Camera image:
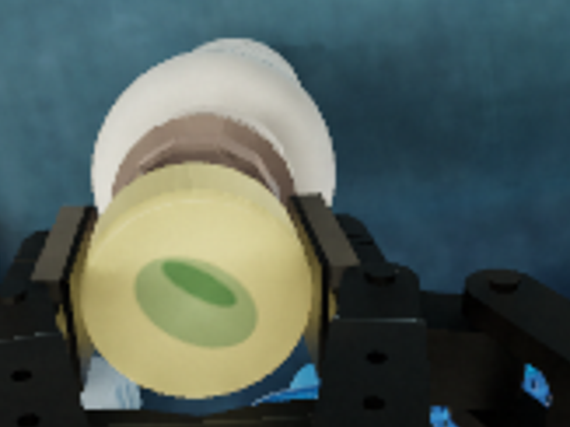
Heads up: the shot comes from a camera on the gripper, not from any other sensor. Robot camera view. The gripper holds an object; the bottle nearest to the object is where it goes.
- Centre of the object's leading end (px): [194, 261]
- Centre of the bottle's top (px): [197, 226]
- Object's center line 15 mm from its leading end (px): [196, 296]
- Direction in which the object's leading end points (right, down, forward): [-0.02, -0.27, 0.96]
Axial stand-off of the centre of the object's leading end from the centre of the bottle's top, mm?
Unclear at this size: about 4 to 21 mm. A closer look would settle it.
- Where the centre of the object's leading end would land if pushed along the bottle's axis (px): [198, 246]
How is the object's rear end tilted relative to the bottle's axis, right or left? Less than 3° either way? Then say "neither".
Right
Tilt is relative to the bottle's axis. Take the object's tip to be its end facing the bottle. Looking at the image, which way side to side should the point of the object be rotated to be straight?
Right
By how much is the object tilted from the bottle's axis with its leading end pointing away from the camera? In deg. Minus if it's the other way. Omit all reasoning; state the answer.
-4
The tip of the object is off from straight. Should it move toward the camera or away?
away
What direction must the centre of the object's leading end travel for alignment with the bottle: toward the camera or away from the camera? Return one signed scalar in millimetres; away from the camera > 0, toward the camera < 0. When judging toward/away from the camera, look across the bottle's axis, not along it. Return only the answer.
-4.0
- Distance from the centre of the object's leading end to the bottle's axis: 4.2 mm
